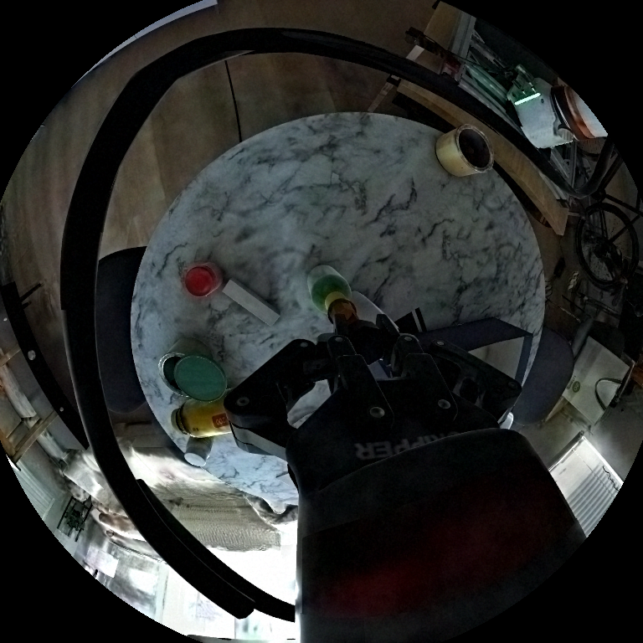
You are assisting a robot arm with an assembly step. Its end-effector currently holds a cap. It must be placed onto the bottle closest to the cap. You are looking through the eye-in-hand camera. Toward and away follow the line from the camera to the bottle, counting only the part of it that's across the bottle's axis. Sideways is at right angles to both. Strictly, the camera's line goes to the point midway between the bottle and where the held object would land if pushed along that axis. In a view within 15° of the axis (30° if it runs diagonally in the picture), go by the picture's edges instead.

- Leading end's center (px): [360, 336]
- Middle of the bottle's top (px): [346, 320]
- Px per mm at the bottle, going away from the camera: 1.1
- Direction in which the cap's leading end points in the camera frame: [-0.04, -0.24, 0.97]
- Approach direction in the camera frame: [-0.11, -0.36, 0.93]
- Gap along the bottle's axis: 36.2 mm
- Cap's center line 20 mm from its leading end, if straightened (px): [368, 350]
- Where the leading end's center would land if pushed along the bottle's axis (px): [349, 318]

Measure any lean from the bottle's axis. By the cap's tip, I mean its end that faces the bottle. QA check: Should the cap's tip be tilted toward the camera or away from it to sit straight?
The tip should be tilted 8.2° toward the camera.

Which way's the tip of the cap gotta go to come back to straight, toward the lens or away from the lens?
Toward

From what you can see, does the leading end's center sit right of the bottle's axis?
Yes

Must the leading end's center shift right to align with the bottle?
No
